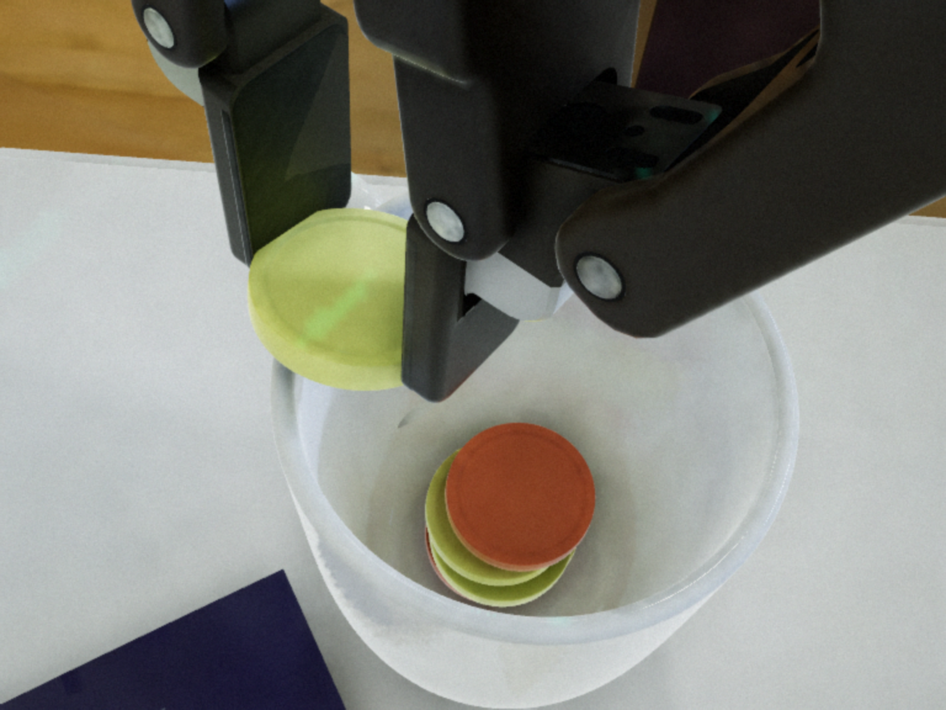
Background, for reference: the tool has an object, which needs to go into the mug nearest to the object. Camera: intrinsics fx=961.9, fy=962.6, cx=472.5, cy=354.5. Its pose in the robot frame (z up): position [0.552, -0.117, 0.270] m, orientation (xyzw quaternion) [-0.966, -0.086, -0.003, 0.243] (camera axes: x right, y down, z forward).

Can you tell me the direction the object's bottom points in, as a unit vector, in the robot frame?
[-0.10, -0.23, -0.97]
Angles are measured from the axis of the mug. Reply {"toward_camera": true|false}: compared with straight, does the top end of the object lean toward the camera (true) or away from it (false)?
{"toward_camera": false}
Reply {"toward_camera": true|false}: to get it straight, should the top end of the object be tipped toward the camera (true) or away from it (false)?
{"toward_camera": true}
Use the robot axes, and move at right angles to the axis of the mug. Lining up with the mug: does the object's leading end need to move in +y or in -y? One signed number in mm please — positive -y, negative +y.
3.1
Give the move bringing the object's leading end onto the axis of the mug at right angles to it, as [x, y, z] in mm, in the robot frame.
[28.8, -3.1, 0.0]
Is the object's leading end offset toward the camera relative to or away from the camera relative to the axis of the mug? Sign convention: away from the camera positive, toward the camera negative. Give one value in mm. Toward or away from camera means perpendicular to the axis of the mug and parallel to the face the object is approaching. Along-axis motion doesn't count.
6.9
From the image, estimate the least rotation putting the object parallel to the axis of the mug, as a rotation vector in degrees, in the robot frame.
[13, -6, 0]
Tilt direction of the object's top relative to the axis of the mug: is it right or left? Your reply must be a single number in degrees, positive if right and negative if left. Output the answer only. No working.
7
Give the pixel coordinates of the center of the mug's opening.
(536, 373)
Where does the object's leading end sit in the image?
(357, 307)
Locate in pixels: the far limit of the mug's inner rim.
(536, 178)
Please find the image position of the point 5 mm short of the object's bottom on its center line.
(360, 284)
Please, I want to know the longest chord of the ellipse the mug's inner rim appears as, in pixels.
492 px
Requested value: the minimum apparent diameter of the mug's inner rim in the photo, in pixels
430 px
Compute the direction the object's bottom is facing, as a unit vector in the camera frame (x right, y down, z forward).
[-0.18, 0.63, 0.75]
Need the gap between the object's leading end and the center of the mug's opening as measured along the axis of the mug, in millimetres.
5.5 mm
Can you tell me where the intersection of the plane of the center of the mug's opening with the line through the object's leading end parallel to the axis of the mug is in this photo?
(359, 325)
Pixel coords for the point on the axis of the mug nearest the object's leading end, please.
(540, 356)
